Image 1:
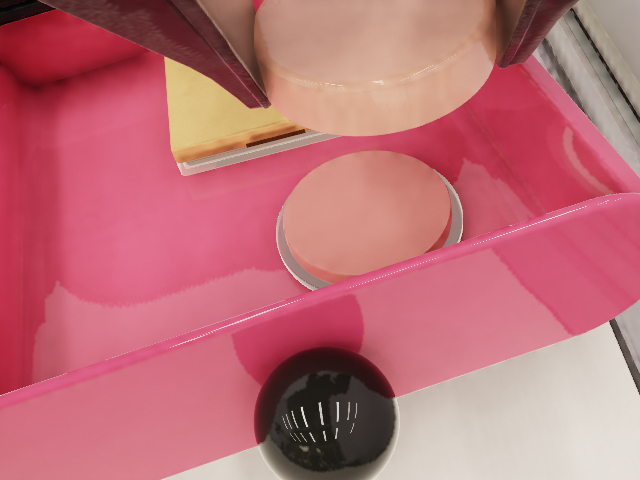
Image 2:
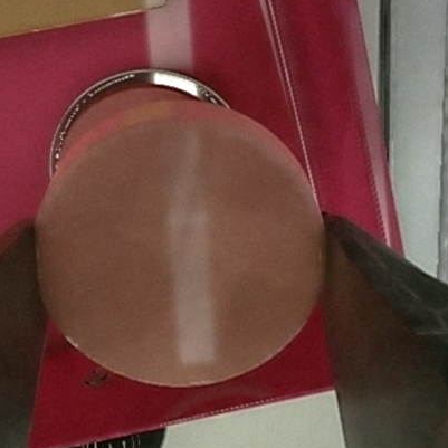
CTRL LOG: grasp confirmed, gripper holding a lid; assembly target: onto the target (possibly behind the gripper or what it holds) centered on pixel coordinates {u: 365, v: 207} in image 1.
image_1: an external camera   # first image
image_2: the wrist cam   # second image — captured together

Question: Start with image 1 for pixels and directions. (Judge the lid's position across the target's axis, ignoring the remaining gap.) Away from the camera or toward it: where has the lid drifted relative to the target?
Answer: Away from it
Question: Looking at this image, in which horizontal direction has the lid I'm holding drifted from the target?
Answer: To the right.
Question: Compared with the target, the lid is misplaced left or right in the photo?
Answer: Right
